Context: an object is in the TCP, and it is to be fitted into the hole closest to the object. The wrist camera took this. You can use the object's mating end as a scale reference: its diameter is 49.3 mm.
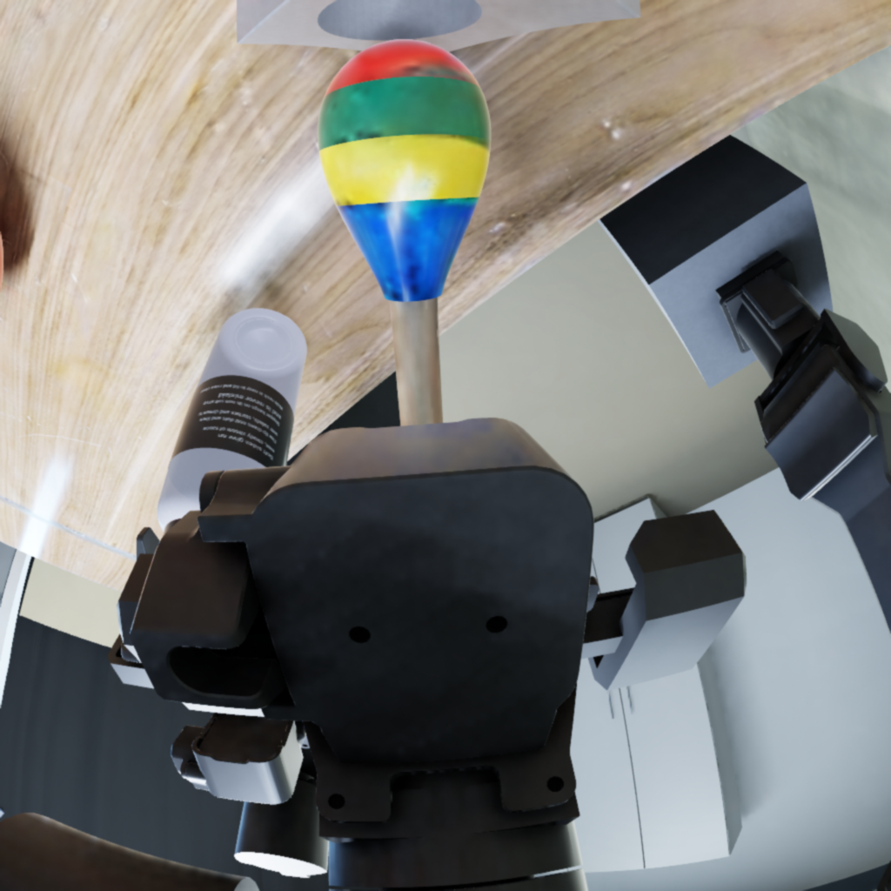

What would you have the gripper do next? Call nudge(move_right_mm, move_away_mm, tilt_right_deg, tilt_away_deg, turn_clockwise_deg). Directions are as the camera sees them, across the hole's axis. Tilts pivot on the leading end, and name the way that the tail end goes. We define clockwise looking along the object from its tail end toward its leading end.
nudge(0.2, 0.0, 0, 0, 0)
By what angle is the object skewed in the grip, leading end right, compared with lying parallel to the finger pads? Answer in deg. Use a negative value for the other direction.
0
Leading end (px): [400, 42]
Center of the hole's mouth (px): [399, 16]
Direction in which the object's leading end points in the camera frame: [-0.04, -0.85, -0.53]
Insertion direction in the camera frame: [-0.04, -0.85, -0.53]
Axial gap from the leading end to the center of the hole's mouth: 0.0101 m
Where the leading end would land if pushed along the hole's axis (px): [399, 16]
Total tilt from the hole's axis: 0°
